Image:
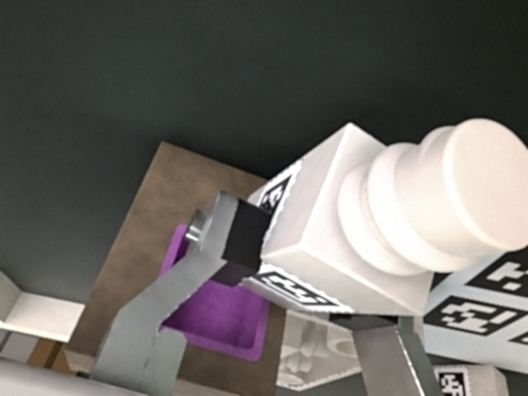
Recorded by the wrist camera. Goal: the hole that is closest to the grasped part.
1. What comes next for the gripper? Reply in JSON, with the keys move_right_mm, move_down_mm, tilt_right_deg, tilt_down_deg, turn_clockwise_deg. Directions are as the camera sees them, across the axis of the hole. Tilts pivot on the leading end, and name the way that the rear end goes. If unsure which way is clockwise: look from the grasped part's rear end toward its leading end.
{"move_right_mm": -16.0, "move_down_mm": 12.3, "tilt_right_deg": -3, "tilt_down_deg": -17, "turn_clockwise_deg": -8}
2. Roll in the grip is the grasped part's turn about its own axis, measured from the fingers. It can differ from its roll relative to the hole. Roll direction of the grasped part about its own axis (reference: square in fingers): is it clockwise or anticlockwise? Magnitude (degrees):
clockwise, 7°
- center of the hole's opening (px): (216, 288)
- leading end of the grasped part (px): (269, 251)
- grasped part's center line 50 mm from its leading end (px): (351, 226)
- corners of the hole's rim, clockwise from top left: (183, 231), (269, 260), (252, 351), (151, 322)
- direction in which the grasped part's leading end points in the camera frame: [-0.37, 0.24, 0.90]
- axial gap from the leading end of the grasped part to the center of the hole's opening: 8 mm
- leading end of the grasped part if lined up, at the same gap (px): (222, 279)
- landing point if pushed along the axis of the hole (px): (261, 261)
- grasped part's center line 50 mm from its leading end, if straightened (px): (340, 169)
